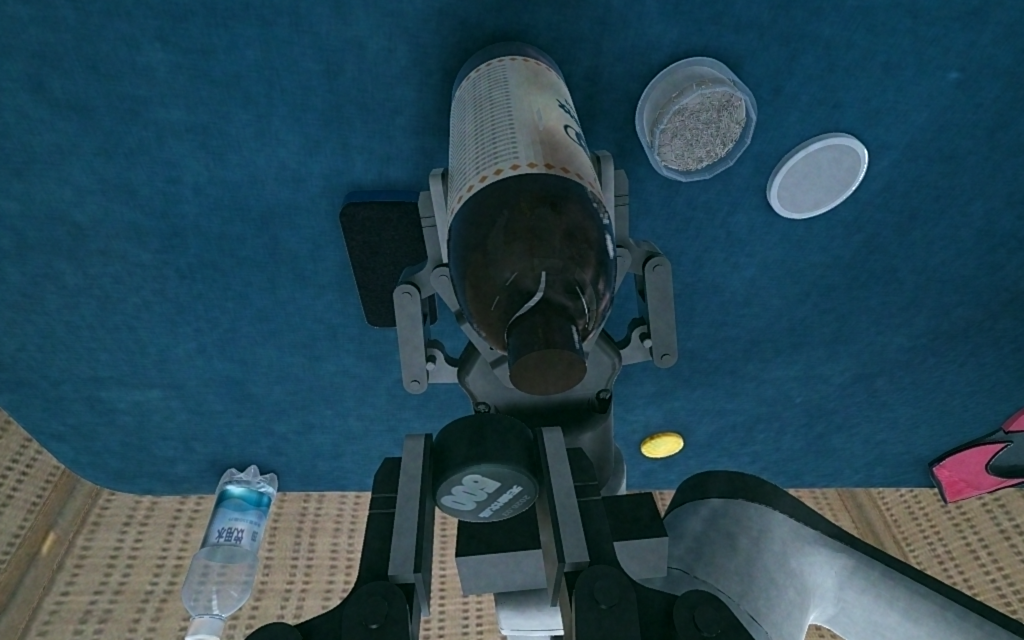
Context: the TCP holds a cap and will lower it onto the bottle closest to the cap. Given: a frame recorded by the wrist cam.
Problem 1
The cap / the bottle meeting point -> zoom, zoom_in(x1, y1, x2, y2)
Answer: zoom_in(330, 270, 660, 600)
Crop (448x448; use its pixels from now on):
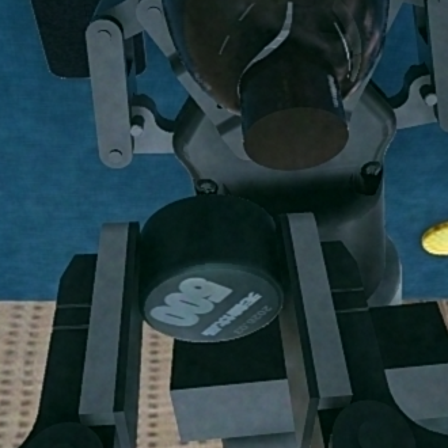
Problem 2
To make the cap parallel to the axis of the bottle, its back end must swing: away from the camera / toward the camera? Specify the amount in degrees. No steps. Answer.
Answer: 6.9 degrees away
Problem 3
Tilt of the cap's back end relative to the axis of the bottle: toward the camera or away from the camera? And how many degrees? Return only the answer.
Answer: 6.9 degrees toward
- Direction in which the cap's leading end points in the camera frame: [-0.08, -0.64, 0.76]
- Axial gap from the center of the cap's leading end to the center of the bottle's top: 22 mm
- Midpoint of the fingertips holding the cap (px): (210,272)
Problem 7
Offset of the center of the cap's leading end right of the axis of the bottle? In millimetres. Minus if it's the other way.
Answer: -21
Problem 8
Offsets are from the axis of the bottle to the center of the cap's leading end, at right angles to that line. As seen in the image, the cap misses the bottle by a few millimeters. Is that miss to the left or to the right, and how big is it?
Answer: To the left, 21 mm
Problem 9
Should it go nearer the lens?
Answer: Yes
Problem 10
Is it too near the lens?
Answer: No
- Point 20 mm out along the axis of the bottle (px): (307,219)
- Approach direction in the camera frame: [-0.07, -0.73, 0.68]
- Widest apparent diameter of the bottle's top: 106 px
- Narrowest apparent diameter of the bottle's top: 63 px
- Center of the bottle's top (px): (295,141)
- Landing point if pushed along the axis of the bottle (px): (206,152)
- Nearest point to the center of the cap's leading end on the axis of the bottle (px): (308,225)
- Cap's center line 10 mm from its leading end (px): (210,280)
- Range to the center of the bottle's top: 15.5 cm
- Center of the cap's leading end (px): (208,237)
